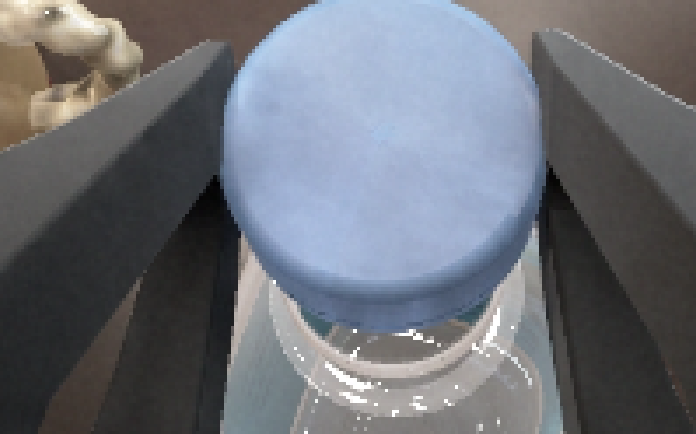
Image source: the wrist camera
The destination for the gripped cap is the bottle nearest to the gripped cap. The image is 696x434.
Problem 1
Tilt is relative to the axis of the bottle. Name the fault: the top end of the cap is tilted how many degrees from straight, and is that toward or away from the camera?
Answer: 3 degrees toward the camera
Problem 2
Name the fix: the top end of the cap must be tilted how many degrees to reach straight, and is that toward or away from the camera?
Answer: 3 degrees away from the camera
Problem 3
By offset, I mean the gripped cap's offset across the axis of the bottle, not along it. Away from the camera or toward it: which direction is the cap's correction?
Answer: Toward the camera.
